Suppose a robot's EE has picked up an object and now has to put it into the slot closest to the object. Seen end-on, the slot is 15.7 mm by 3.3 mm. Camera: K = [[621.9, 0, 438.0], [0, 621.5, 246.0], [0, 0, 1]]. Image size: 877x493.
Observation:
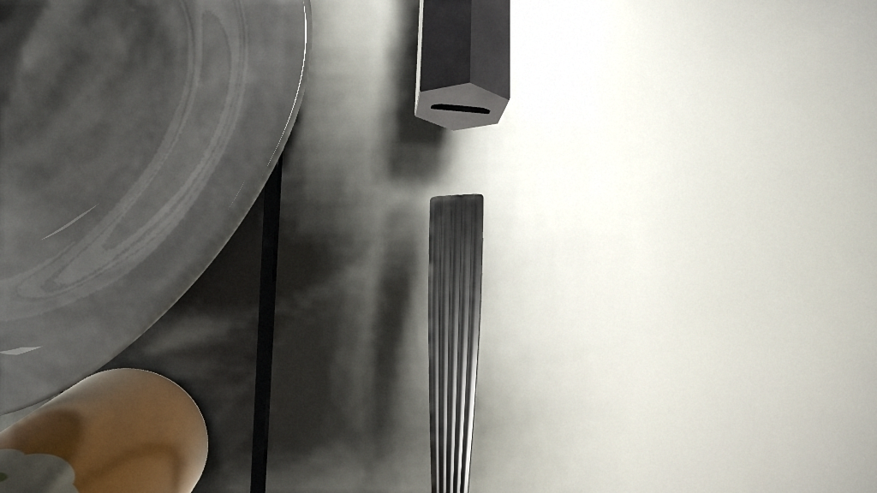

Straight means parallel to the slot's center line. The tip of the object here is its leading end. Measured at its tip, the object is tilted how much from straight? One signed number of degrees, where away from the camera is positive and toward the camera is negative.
+2°

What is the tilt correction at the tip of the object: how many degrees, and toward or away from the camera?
2° toward the camera

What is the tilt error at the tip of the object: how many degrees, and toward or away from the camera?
2° away from the camera

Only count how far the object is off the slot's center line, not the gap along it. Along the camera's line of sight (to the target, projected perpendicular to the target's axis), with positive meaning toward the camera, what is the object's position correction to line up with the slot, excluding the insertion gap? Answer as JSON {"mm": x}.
{"mm": 6}

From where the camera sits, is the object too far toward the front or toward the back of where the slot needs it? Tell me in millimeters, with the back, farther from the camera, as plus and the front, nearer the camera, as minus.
+6 mm

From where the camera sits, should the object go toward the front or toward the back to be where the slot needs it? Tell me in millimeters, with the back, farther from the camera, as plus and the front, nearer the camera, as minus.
-6 mm

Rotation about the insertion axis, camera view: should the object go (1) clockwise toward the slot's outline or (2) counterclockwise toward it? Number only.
1

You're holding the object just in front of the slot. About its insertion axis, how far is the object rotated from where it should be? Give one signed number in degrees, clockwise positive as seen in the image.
-19°
